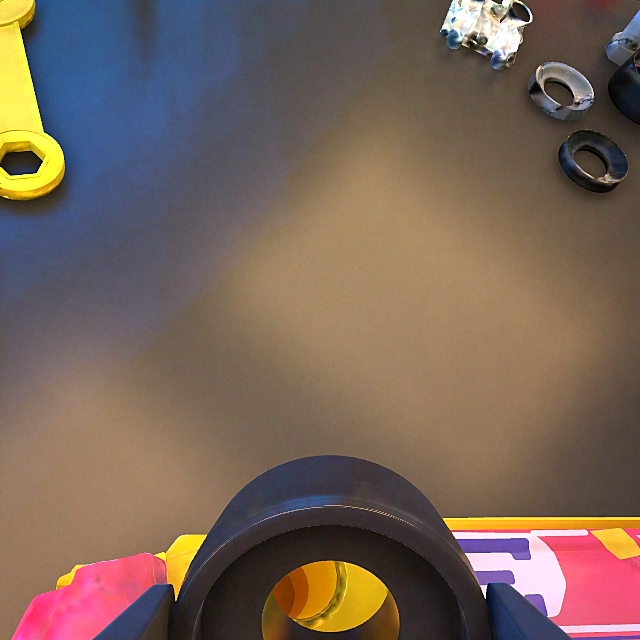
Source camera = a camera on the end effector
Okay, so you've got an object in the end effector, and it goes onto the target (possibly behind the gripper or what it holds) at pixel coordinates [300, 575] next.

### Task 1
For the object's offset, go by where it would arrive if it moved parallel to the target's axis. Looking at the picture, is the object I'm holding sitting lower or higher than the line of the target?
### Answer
lower
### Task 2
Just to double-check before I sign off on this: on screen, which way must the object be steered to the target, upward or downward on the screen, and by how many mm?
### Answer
Upward, 2.1 mm
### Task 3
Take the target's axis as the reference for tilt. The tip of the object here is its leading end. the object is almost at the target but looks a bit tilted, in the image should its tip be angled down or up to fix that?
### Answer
its tip should be angled down.
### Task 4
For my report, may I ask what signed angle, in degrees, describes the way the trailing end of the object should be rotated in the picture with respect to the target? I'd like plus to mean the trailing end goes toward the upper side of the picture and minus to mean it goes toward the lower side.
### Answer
+35.7°
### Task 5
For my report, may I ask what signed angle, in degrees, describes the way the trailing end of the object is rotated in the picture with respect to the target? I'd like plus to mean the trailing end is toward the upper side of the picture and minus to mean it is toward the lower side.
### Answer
-35.7°
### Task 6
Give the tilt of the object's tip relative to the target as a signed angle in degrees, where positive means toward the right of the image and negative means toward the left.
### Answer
+12.2°
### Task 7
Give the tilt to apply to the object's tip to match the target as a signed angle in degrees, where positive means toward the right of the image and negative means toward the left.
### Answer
-12.2°
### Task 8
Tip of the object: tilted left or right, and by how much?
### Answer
Right by 12.2°
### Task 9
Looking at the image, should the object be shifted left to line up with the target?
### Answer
Yes
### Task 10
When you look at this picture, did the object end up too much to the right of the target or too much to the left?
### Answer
right
